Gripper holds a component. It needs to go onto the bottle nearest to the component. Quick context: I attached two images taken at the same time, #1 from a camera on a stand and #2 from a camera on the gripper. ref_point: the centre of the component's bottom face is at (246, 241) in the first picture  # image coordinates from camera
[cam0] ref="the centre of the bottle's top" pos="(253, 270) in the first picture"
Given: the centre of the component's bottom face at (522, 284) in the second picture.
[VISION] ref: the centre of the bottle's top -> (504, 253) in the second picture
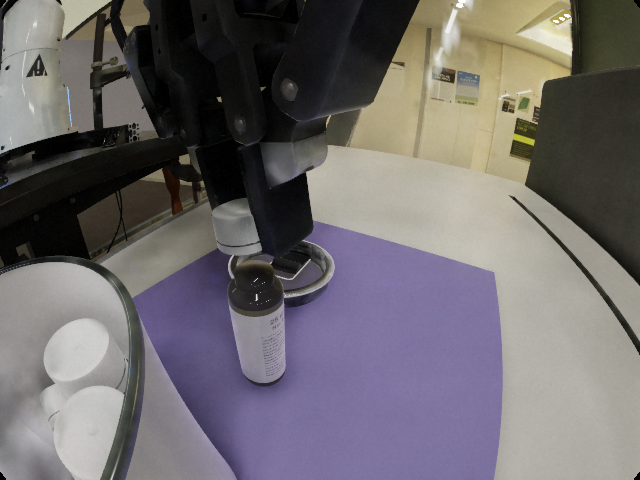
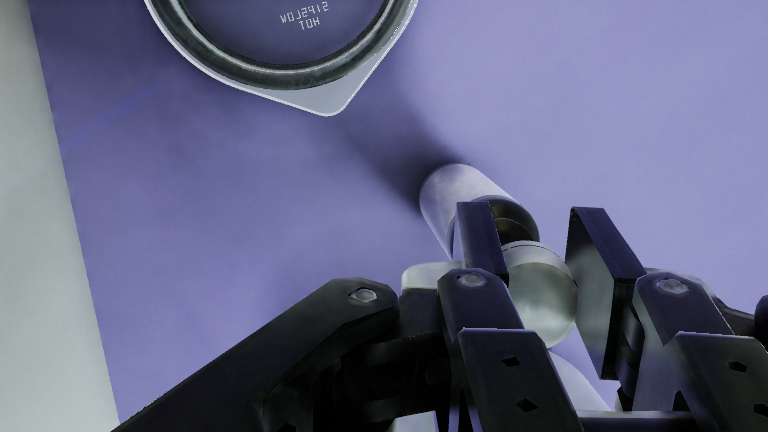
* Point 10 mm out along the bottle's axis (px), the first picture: (252, 248)
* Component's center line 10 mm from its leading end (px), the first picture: (242, 215)
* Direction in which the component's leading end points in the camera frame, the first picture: [0.05, 0.89, 0.45]
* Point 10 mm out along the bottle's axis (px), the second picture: (514, 265)
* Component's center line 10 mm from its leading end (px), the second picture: (529, 301)
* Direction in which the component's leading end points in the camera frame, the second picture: [0.01, -0.29, 0.96]
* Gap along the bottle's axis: 14.7 mm
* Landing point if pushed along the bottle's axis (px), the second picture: (506, 265)
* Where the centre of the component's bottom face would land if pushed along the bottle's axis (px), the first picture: (249, 274)
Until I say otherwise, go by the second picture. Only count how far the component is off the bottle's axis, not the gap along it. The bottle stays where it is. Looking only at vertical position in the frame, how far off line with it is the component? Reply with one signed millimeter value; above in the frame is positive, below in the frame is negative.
-3.1 mm
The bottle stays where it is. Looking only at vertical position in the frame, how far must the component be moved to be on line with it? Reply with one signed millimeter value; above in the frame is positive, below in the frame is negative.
+3.1 mm
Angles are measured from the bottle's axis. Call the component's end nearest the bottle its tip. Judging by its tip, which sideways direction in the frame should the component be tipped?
Left
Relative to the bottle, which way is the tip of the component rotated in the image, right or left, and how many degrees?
Right, 6 degrees
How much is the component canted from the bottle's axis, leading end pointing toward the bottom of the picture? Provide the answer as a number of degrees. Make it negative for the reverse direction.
-3
